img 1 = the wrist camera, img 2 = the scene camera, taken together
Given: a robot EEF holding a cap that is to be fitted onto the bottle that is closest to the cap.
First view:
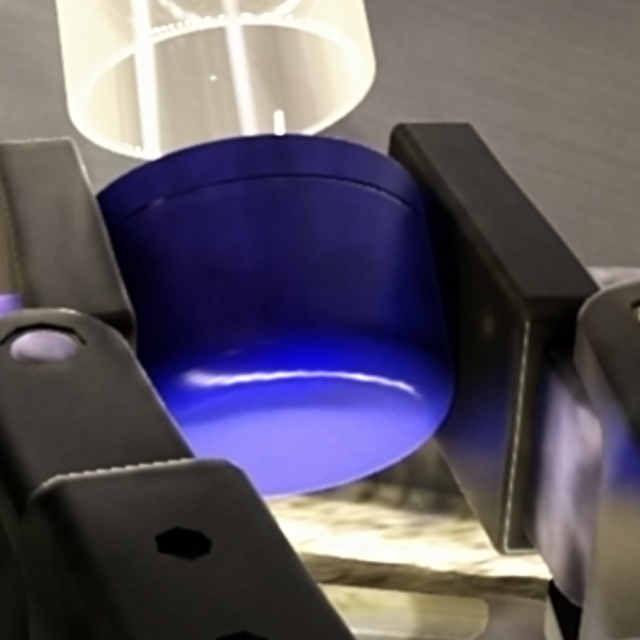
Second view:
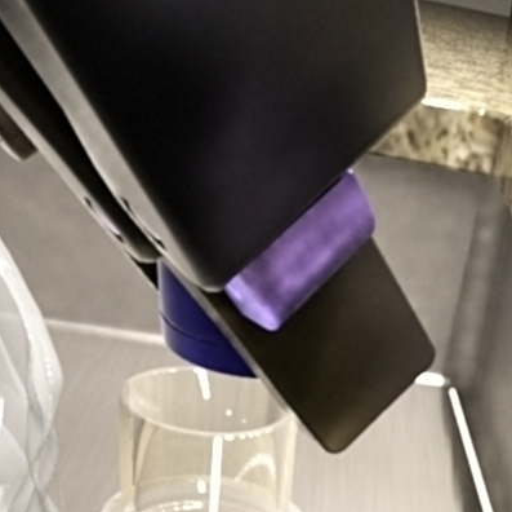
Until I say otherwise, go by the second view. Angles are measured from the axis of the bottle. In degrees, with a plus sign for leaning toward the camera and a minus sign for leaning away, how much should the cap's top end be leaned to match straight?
-3°
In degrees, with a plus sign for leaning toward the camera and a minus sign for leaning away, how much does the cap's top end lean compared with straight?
+3°
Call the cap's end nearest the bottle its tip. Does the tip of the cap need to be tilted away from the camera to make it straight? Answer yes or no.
no
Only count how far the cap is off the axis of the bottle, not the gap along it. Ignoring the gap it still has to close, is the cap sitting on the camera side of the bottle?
No
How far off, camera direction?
6.8 mm too far from the camera.
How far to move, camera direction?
6.8 mm toward the camera.
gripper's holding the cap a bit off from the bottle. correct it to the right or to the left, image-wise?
to the left
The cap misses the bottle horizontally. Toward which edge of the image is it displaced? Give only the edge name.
right
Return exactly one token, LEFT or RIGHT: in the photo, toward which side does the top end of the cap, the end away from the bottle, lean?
LEFT
